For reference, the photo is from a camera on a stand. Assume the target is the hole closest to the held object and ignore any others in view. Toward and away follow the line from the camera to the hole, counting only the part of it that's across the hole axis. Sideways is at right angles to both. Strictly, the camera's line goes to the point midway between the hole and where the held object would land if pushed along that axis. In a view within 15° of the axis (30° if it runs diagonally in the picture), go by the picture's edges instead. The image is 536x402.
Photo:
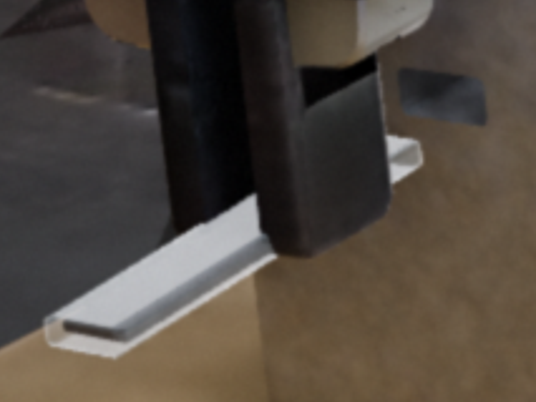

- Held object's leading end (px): [388, 147]
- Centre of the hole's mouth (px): [442, 96]
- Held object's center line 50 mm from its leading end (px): [170, 282]
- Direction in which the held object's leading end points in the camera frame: [0.52, -0.35, 0.78]
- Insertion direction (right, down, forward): [0.53, -0.33, 0.78]

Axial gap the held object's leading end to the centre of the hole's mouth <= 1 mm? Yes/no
No
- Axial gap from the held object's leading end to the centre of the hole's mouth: 1.10 cm
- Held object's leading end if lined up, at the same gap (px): [397, 122]
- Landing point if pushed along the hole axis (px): [433, 121]

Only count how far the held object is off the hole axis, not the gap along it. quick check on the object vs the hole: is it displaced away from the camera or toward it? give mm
away from the camera, 3.6 mm

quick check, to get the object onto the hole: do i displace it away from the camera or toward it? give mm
toward the camera, 3.6 mm

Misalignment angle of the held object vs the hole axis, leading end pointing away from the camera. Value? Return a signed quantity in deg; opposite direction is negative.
0

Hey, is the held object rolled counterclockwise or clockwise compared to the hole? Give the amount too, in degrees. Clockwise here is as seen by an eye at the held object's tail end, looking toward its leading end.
Clockwise, 1 deg

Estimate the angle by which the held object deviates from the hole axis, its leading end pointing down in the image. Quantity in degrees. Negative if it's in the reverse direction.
-1

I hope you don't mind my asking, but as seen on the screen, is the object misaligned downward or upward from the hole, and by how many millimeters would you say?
Downward, 2.4 mm

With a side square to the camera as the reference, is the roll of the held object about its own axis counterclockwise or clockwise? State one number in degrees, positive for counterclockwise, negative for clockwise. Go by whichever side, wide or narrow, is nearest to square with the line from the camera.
-33

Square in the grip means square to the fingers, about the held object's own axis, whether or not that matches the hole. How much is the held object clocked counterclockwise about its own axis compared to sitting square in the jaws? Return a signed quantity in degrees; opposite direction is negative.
-1
